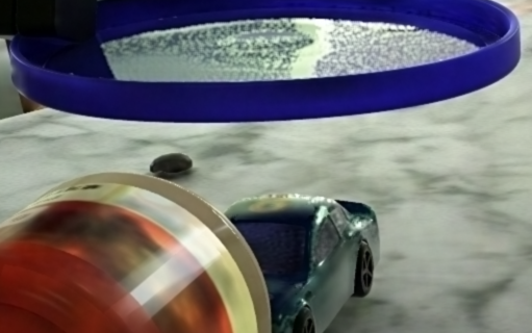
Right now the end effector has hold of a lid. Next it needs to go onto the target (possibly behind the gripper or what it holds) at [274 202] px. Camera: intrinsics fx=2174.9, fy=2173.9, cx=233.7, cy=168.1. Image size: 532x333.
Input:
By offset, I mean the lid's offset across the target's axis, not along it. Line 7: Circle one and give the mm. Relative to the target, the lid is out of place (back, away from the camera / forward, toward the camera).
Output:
Back, away from the camera, 1.7 mm

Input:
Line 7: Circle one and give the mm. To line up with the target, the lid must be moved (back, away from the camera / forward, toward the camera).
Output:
Forward, toward the camera, 1.7 mm
